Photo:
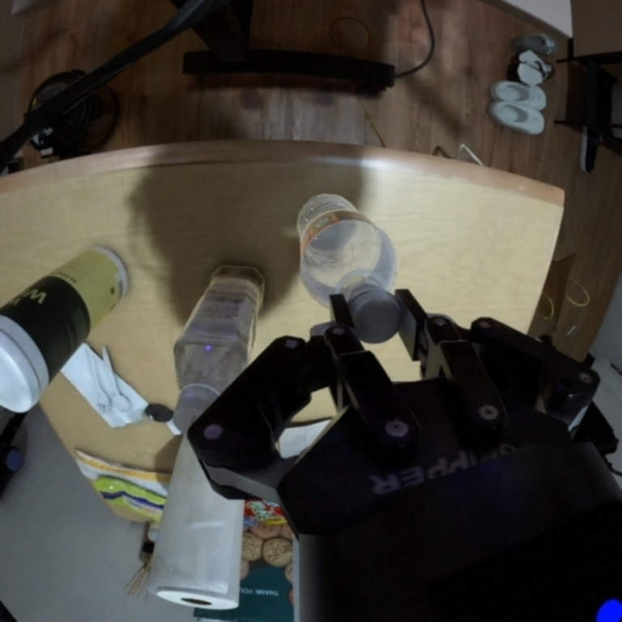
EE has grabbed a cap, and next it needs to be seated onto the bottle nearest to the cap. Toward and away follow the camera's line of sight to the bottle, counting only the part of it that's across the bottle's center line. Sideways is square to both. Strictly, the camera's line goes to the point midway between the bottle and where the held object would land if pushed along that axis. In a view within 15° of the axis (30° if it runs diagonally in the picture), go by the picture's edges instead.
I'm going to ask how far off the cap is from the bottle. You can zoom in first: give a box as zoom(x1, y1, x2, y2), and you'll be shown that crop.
zoom(310, 250, 410, 350)
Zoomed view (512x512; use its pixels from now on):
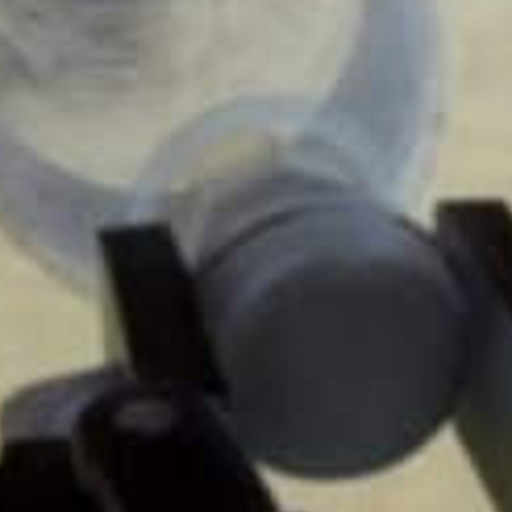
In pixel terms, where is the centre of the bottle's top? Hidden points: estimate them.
[285, 258]
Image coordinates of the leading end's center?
[315, 324]
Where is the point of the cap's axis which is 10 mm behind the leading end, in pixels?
[336, 368]
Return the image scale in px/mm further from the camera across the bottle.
8.2
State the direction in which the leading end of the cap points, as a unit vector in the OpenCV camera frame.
[-0.02, -0.41, 0.91]
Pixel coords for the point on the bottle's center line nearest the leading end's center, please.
[313, 319]
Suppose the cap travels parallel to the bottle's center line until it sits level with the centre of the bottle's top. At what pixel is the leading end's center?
[288, 263]
